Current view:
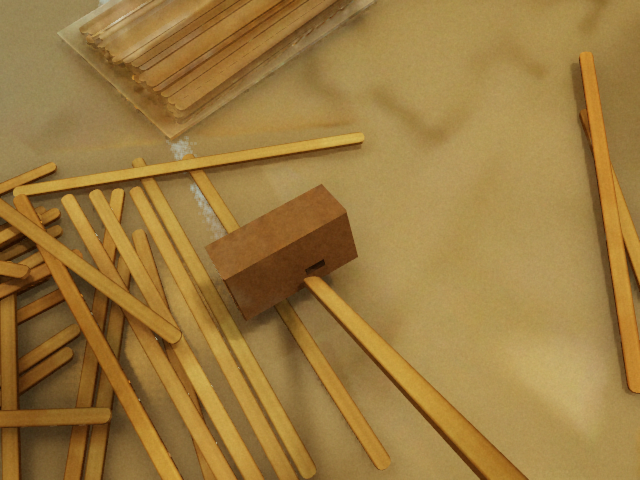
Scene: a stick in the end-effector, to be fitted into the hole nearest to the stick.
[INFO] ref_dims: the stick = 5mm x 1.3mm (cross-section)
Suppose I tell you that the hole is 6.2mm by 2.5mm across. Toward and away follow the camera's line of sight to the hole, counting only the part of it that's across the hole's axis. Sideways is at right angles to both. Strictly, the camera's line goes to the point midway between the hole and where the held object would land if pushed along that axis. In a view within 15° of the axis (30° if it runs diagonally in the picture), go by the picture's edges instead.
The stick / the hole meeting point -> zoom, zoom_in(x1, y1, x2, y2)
zoom_in(250, 210, 400, 360)
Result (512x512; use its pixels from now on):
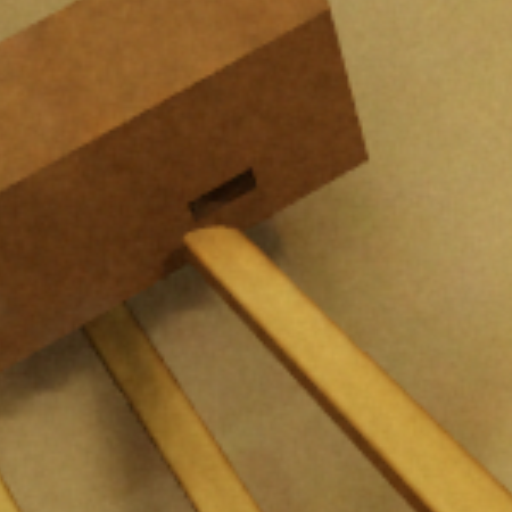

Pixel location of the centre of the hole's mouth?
[223, 195]

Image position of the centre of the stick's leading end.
[204, 235]

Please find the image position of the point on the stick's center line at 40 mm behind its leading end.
[393, 430]

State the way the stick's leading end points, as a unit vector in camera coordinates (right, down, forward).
[-0.32, -0.25, 0.92]

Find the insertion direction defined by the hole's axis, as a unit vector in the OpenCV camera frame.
[-0.47, -0.57, 0.67]

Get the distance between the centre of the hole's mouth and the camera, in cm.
16.0 cm

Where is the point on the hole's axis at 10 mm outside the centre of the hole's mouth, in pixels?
[280, 269]

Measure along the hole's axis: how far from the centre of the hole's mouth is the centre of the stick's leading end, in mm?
2.7 mm

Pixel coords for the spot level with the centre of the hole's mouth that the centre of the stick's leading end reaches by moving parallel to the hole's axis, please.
[189, 215]

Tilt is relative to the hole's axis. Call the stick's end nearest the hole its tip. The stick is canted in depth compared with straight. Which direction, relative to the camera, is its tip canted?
Away from the camera

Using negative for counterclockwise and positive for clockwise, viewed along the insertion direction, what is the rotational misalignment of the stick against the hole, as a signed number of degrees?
+20°

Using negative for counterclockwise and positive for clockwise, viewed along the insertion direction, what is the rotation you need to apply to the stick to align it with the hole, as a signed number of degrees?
-20°
